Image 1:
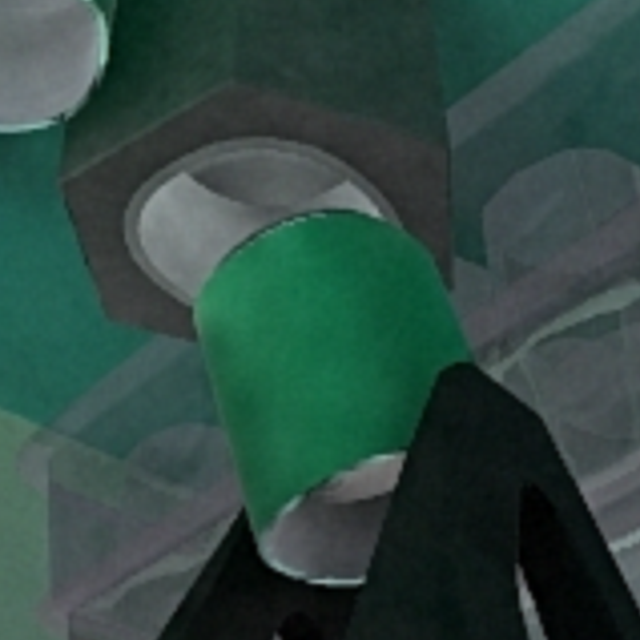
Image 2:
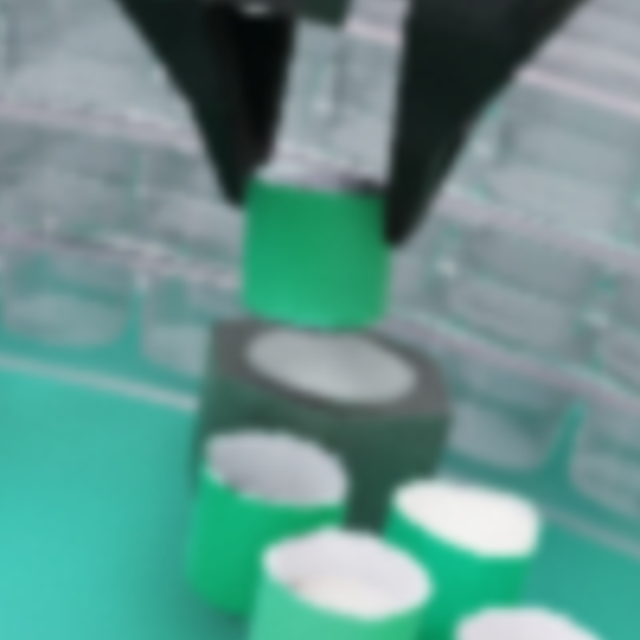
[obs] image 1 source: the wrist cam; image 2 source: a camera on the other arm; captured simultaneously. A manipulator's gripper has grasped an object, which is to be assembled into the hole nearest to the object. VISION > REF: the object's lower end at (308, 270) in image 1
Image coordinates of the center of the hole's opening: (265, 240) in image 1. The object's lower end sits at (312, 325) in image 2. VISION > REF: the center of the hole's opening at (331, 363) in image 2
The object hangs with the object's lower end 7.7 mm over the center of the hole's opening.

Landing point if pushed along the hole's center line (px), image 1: (307, 223)
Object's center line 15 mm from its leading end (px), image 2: (317, 265)
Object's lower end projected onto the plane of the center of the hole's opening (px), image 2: (306, 352)
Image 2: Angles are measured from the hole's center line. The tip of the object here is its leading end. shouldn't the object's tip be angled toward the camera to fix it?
no
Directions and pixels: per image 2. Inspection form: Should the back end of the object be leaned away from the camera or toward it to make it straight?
The back end should be leaned 13° toward the camera.
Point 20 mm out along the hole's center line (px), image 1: (266, 367)
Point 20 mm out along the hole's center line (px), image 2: (347, 291)
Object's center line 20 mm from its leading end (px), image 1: (354, 404)
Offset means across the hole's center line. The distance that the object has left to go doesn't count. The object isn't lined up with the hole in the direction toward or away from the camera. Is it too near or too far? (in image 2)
Too far
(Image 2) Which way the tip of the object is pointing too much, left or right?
It points too much to the right.
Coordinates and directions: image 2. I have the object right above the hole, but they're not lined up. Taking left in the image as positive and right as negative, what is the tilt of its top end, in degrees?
5°
